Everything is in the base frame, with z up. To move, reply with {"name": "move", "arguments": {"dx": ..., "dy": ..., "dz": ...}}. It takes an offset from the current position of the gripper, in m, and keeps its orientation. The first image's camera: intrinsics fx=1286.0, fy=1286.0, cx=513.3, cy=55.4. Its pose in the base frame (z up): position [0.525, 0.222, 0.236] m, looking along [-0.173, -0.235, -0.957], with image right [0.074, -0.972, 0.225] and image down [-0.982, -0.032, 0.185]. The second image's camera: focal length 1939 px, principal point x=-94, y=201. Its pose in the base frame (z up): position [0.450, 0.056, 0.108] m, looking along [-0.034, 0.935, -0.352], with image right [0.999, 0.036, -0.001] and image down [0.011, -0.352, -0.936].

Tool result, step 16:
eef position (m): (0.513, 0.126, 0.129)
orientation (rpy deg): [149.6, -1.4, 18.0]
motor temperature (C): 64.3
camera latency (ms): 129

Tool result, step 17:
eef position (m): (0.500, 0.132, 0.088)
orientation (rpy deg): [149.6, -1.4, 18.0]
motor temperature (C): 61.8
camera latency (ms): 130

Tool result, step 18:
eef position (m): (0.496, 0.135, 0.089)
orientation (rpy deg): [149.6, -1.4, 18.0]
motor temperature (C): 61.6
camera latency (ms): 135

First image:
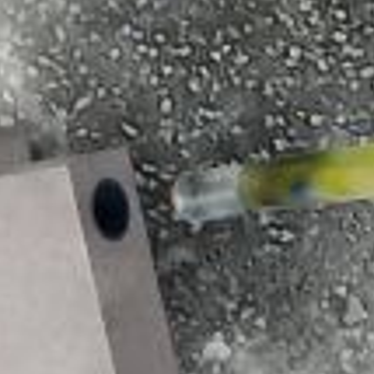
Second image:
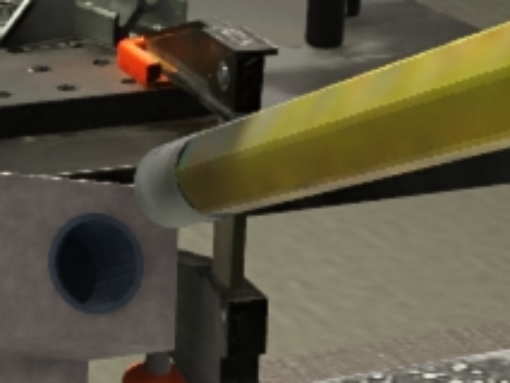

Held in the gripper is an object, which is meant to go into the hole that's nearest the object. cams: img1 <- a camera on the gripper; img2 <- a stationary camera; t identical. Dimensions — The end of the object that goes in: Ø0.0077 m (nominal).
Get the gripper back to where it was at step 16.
{"name": "move", "arguments": {"dx": 0.017, "dy": -0.009, "dz": 0.040}}
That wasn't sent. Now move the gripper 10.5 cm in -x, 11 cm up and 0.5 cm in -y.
{"name": "move", "arguments": {"dx": -0.105, "dy": -0.005, "dz": 0.110}}
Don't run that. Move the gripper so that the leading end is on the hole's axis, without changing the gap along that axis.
{"name": "move", "arguments": {"dx": -0.001, "dy": -0.003, "dz": -0.005}}
